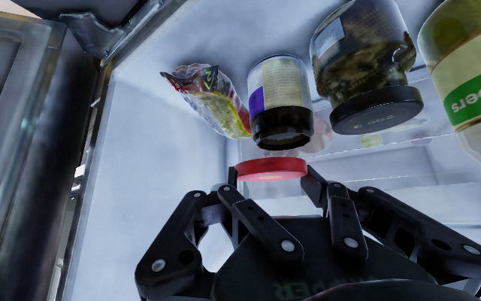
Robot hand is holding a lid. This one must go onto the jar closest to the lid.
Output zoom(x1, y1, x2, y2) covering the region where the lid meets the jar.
zoom(170, 70, 330, 230)
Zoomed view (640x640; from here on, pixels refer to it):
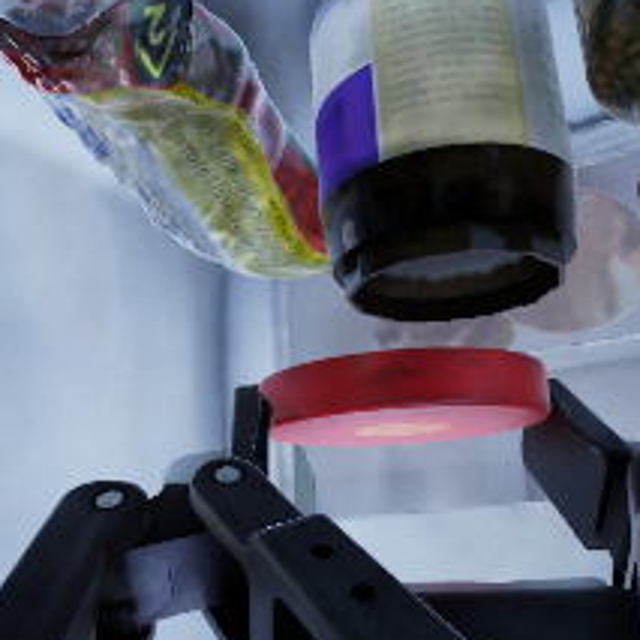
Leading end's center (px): (396, 381)
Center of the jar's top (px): (453, 291)
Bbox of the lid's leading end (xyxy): [256, 345, 544, 405]
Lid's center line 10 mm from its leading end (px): (400, 425)
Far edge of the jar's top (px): (453, 322)
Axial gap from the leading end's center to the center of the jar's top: 28.0 mm
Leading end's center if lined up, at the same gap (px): (465, 395)
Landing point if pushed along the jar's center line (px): (387, 266)
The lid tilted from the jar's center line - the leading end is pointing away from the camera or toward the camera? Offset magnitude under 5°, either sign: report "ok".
ok
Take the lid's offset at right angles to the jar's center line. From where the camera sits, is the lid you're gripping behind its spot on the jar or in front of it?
In front
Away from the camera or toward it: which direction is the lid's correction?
Away from the camera.
